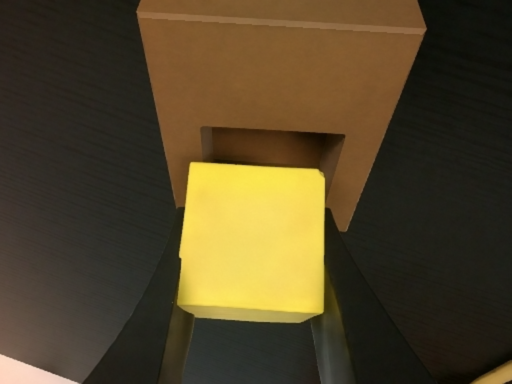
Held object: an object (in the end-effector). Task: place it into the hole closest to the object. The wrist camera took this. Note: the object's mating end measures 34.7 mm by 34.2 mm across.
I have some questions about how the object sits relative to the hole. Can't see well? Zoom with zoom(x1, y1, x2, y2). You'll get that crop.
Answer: zoom(170, 114, 440, 384)
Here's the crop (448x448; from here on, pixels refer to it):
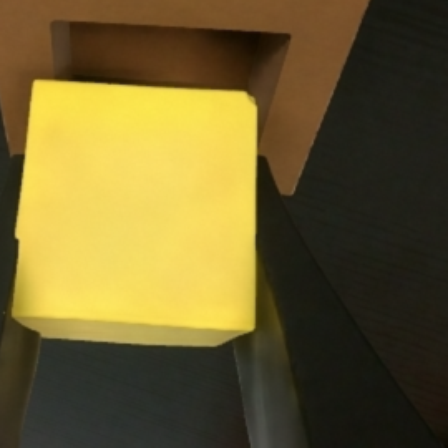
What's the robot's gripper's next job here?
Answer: Swing the object's tail end 15.5 deg to the near side, pivoting on its leading end. Move the object 3.7 mm right. Then slide it straight in.
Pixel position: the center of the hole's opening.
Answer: (162, 102)
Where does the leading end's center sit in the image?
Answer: (140, 125)
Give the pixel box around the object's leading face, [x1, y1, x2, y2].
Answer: [31, 77, 258, 161]
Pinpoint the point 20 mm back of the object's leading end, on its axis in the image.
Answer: (135, 238)
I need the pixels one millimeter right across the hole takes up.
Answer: 5.6
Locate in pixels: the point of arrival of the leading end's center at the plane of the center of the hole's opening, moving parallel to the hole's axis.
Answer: (141, 102)
